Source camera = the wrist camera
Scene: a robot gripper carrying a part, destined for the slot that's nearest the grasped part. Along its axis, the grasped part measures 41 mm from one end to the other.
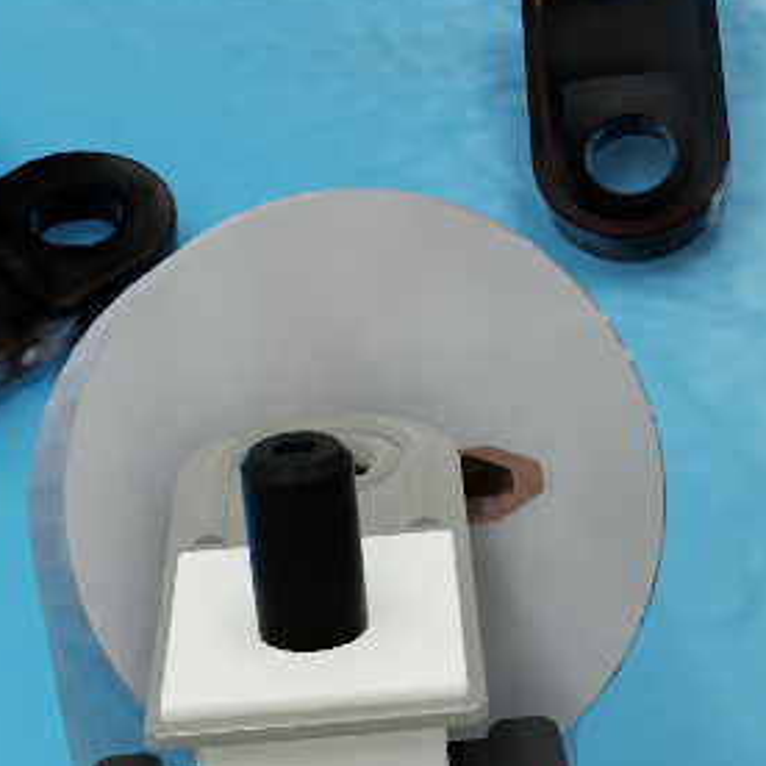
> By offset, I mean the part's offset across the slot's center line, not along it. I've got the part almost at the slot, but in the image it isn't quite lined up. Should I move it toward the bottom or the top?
bottom

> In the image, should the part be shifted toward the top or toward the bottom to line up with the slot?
Toward the bottom

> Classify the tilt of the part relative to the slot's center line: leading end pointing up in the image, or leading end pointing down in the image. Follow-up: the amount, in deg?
up, 25°

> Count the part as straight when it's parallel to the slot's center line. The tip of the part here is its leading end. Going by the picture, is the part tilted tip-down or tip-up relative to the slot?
tip-up

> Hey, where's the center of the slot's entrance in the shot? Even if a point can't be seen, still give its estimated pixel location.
(372, 500)

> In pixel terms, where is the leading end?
(319, 421)

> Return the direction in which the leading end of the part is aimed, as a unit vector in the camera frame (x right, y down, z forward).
[-0.02, -0.41, 0.91]

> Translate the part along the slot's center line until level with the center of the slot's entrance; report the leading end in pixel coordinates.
(317, 422)

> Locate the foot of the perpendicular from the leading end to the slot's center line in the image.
(374, 499)
